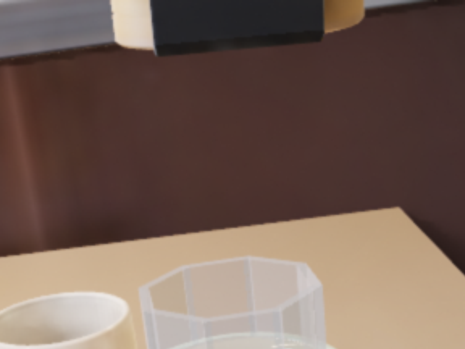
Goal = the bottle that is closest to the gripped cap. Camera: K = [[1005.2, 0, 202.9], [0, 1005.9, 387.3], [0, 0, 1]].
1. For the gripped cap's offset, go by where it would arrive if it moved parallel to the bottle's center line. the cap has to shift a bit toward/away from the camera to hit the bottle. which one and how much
toward, 3.8 mm
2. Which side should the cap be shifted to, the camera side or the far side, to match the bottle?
The camera side, 3.8 mm.
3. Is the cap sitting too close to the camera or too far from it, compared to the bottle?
Too far
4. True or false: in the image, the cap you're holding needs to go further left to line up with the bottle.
True
